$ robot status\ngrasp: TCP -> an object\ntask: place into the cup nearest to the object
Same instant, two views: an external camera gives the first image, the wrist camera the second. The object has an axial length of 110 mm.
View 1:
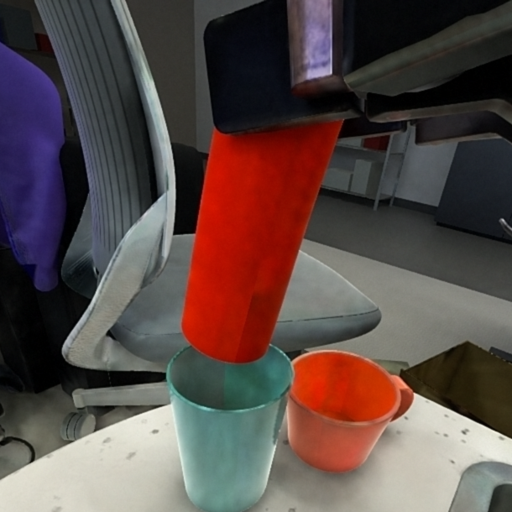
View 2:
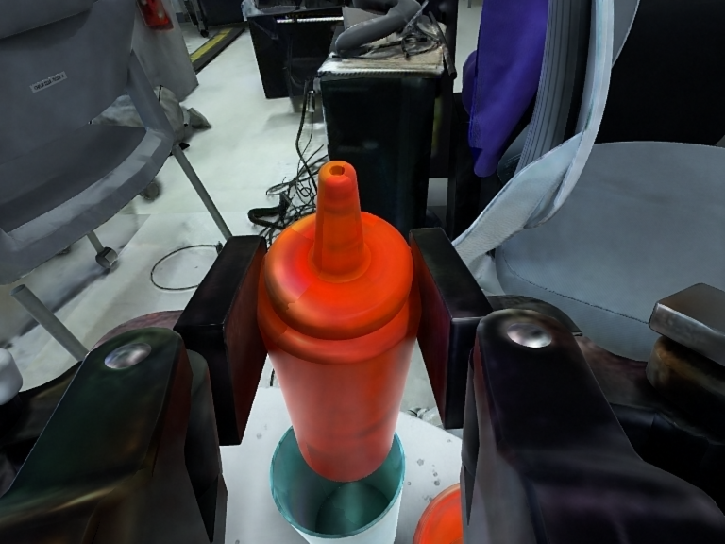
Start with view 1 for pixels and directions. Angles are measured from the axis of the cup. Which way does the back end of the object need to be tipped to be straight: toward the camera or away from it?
The back end needs to be tipped away from the camera.

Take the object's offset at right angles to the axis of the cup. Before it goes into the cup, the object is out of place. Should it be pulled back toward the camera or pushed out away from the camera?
Pulled back

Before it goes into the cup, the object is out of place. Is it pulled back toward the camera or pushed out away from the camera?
Pushed out

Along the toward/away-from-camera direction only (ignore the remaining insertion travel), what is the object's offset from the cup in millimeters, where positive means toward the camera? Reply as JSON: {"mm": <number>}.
{"mm": -7.7}

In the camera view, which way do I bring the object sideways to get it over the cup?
To the right

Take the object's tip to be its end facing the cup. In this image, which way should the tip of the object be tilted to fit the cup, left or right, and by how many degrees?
Right, 15 degrees
